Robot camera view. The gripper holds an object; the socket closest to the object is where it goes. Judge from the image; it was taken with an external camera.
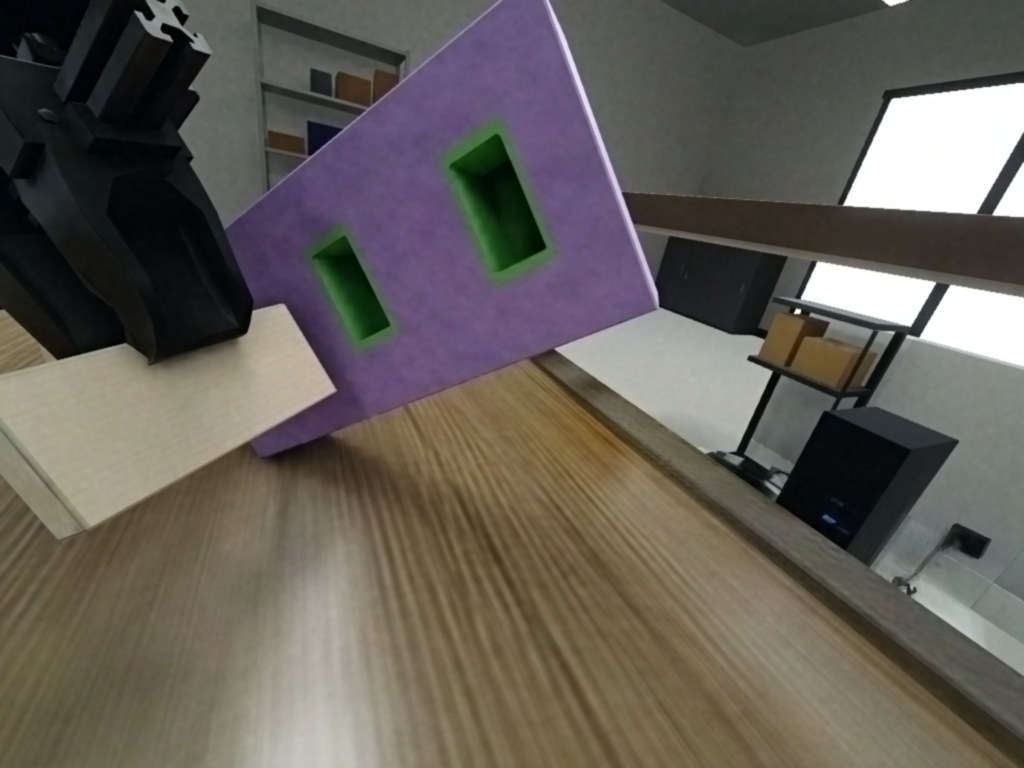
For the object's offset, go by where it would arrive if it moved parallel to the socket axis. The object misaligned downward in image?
Yes
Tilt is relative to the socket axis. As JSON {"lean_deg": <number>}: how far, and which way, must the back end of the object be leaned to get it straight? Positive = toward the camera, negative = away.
{"lean_deg": 2}
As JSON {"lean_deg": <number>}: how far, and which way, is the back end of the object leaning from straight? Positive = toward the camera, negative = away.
{"lean_deg": -2}
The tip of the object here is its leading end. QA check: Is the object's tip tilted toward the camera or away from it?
The tip is tilted 2° toward the camera.
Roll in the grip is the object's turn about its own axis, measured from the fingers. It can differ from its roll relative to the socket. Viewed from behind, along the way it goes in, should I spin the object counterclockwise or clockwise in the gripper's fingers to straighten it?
counterclockwise
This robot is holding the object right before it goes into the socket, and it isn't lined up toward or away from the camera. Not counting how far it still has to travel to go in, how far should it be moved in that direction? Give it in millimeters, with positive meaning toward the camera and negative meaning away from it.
+12.3 mm
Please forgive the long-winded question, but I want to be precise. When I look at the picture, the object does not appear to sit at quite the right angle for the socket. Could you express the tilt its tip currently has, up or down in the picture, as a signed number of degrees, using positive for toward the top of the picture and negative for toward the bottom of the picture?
+3°
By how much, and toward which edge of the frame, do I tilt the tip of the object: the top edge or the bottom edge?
3° toward the bottom edge
